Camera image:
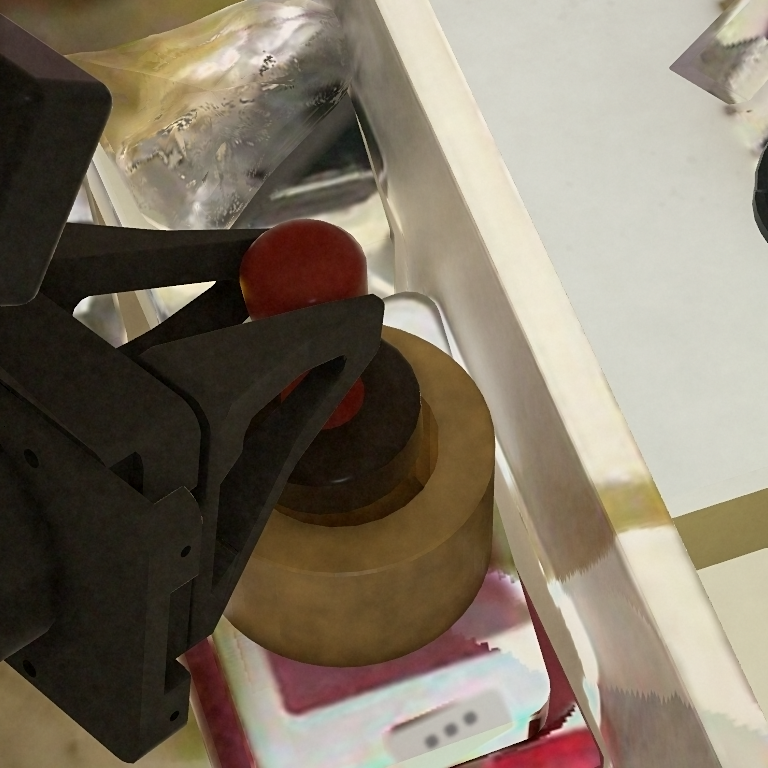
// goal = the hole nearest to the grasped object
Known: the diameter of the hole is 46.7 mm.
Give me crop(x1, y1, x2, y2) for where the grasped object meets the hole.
crop(110, 180, 570, 640)
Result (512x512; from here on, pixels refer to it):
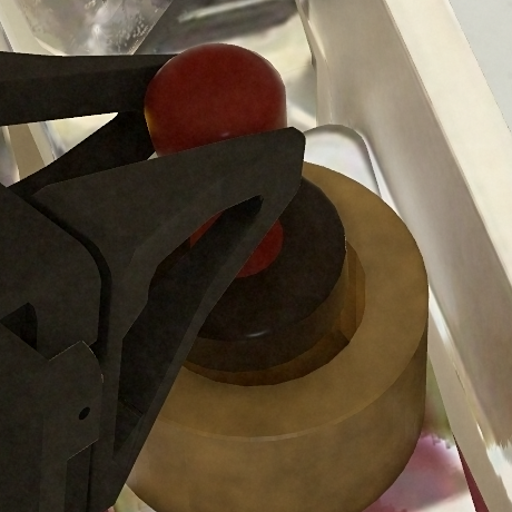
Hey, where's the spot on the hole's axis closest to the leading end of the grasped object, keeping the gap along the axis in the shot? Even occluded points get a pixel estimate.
[254, 277]
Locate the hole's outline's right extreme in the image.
[367, 285]
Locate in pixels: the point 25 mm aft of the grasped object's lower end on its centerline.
[233, 216]
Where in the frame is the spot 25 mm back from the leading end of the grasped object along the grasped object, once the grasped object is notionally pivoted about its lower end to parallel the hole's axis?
[239, 211]
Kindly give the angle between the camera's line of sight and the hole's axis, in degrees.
35.0
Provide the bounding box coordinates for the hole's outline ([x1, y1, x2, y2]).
[143, 202, 367, 386]
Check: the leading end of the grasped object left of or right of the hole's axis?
Left
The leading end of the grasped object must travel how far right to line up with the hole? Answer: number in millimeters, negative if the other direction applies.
2.3
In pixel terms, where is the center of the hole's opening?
[254, 292]
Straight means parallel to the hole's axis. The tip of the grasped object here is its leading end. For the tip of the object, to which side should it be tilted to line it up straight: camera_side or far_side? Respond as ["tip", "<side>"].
["tip", "camera_side"]
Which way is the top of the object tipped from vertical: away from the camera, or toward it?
toward
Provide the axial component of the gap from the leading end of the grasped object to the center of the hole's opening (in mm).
5.2
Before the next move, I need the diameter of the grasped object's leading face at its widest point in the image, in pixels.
213
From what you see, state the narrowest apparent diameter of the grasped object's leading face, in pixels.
177
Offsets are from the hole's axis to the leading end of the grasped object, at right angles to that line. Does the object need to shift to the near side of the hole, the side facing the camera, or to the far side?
far
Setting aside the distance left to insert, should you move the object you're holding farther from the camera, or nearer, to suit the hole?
Farther
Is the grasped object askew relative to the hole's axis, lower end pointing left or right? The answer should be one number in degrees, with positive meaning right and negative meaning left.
3.0
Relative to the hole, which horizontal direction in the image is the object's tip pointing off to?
Right
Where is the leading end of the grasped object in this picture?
[243, 283]
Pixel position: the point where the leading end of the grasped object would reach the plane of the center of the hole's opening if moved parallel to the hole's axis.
[244, 297]
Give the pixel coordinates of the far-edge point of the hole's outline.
[249, 202]
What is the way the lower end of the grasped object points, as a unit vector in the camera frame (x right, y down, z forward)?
[0.07, 0.55, 0.83]
